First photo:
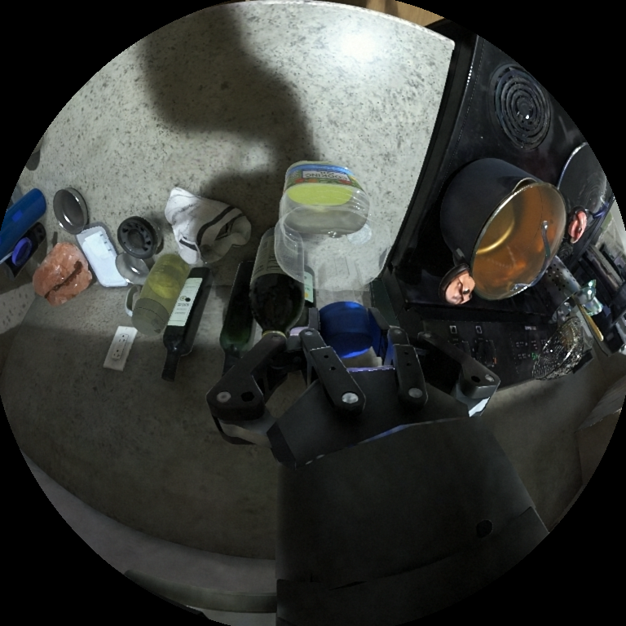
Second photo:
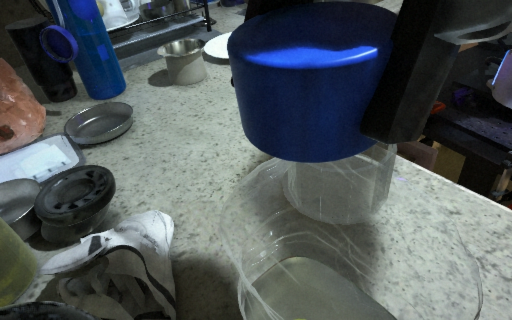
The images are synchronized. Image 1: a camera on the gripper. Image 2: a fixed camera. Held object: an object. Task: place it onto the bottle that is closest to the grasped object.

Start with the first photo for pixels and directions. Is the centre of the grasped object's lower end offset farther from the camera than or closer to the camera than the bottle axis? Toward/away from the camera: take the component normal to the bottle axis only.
farther
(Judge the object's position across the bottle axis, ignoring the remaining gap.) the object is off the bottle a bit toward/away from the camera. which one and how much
away, 13.4 mm
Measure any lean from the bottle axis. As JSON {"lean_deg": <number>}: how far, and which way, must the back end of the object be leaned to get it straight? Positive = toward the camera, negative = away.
{"lean_deg": 2}
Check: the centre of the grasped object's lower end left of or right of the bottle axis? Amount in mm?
left, 3.1 mm
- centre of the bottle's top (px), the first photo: (341, 291)
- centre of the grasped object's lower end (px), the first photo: (341, 316)
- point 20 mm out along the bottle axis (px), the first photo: (344, 311)
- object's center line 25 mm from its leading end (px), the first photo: (344, 345)
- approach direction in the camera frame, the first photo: [-0.04, -0.79, 0.62]
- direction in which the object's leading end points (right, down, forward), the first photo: [-0.03, -0.81, 0.58]
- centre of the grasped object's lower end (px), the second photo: (314, 117)
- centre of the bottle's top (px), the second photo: (340, 137)
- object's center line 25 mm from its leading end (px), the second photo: (311, 31)
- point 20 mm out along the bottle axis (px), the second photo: (343, 83)
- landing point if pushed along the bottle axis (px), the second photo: (313, 157)
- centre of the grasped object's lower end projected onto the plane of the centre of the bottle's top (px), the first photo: (339, 302)
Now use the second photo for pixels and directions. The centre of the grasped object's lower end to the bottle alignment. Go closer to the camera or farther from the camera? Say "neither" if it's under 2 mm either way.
farther
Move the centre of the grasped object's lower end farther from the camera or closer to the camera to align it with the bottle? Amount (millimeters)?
farther, 11.0 mm
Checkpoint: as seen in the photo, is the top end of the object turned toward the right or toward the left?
left
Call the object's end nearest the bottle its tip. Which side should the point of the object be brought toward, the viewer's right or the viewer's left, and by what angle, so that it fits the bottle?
The viewer's left, 2°
